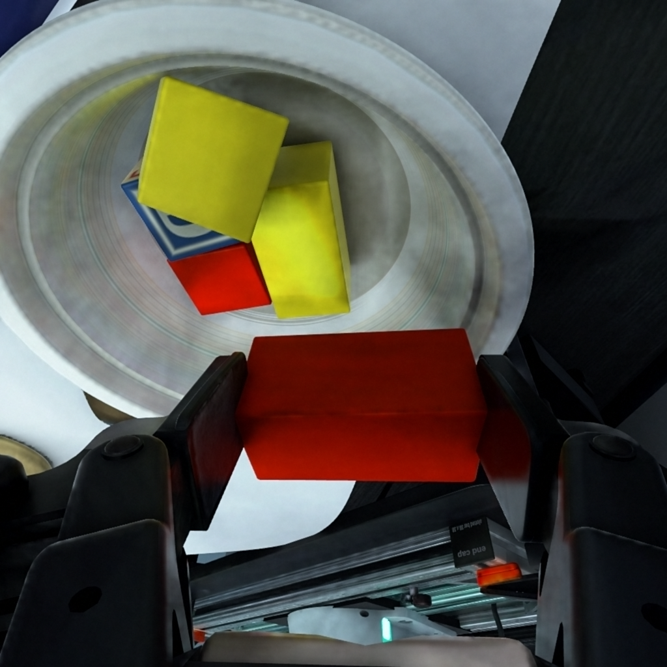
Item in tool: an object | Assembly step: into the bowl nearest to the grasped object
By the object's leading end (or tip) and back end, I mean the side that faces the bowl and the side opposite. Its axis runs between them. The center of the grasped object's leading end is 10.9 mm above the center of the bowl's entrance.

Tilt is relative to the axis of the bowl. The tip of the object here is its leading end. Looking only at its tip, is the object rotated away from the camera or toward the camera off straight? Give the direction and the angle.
Away from the camera, 7°
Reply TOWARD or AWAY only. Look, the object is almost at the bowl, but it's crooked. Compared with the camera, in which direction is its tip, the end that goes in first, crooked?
AWAY
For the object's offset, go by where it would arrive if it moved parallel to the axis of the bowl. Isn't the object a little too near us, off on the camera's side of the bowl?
No
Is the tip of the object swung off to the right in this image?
Yes.
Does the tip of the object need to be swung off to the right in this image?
No.
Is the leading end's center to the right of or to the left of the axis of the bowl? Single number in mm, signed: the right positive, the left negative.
32
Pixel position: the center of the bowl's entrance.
[255, 321]
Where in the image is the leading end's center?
[359, 367]
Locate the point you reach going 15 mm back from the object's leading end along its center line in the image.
[359, 407]
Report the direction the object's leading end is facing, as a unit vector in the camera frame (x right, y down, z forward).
[0.05, -0.64, 0.76]
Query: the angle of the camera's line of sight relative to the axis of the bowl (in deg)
47 degrees
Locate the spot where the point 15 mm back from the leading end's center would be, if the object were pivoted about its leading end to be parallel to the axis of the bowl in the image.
[360, 411]
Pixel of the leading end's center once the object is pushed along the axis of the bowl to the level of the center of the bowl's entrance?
[359, 340]
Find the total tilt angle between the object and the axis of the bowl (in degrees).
7 degrees
